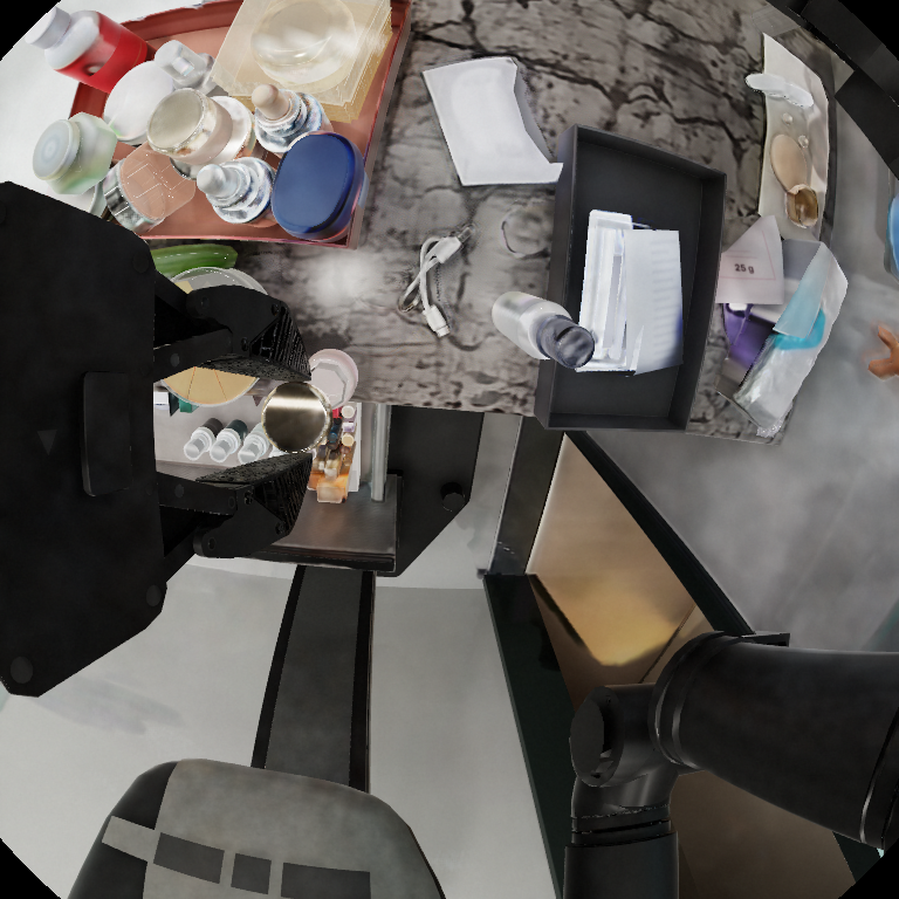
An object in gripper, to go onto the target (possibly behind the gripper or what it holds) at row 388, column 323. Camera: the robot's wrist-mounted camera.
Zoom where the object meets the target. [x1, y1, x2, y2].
[230, 320, 380, 470]
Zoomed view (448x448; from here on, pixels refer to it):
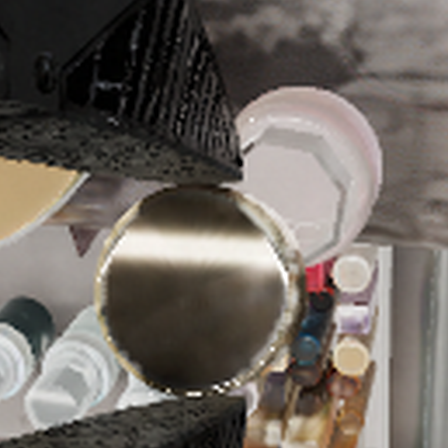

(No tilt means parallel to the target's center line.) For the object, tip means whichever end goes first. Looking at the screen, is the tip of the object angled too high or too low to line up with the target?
Too low

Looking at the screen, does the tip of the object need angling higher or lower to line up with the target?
Higher

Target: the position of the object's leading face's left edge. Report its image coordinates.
(114,295)

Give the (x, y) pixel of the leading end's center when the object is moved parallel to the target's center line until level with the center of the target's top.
(258,213)

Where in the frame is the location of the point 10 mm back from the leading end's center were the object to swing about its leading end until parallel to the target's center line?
(195,313)

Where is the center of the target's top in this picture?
(277,205)

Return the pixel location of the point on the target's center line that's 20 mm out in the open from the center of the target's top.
(257,239)

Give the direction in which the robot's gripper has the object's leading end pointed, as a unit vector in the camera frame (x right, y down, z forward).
[-0.12, -0.09, 0.99]

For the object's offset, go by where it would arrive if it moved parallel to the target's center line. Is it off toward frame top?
No

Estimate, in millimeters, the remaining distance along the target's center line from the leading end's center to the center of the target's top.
40.4 mm

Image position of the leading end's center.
(209,289)

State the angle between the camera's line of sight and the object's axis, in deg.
14 degrees

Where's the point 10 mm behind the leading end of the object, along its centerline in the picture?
(194,290)

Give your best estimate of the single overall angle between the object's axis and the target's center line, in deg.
21 degrees
